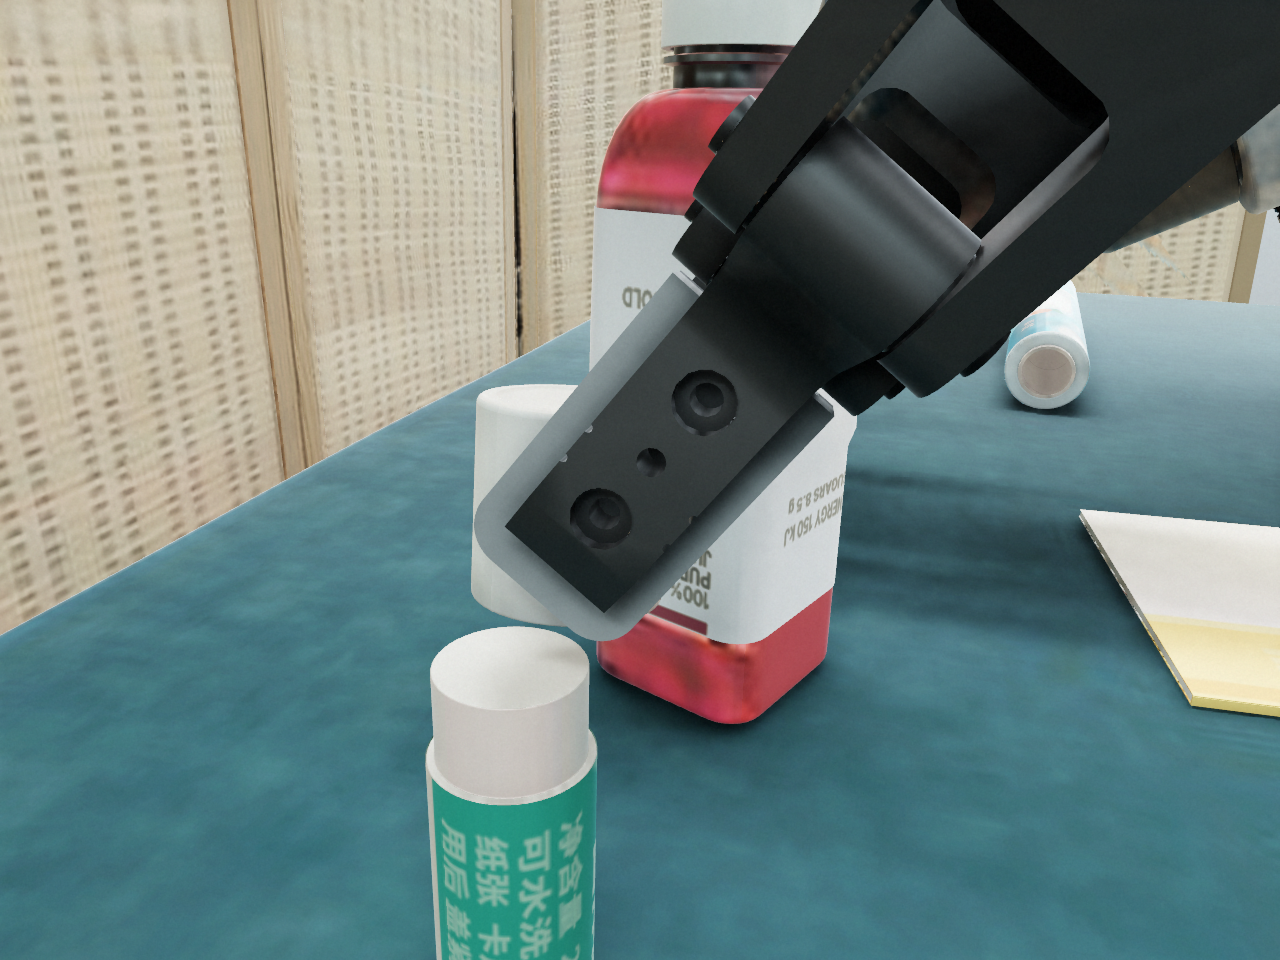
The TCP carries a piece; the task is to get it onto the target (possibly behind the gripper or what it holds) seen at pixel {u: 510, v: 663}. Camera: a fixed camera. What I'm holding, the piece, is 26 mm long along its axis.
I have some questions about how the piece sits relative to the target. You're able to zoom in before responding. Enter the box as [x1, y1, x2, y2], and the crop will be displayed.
[370, 310, 890, 830]
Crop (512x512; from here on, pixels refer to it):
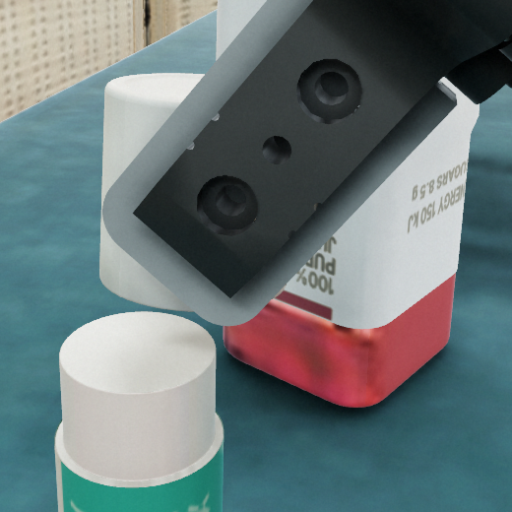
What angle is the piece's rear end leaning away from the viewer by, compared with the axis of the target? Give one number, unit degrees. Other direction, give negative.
7
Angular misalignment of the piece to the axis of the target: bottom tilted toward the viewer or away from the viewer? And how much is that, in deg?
7° toward
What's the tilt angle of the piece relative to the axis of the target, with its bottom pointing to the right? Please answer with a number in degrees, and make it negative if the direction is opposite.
-3
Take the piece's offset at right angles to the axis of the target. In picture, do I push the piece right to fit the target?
No
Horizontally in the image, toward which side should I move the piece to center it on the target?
The left.
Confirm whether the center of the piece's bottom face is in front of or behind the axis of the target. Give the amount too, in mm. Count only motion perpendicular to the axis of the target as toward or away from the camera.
3 mm in front
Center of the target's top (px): [138, 348]
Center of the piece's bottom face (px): [193, 276]
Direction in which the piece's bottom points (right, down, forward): [-0.07, 0.97, 0.23]
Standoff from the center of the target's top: 12 mm
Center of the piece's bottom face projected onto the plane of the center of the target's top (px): [194, 356]
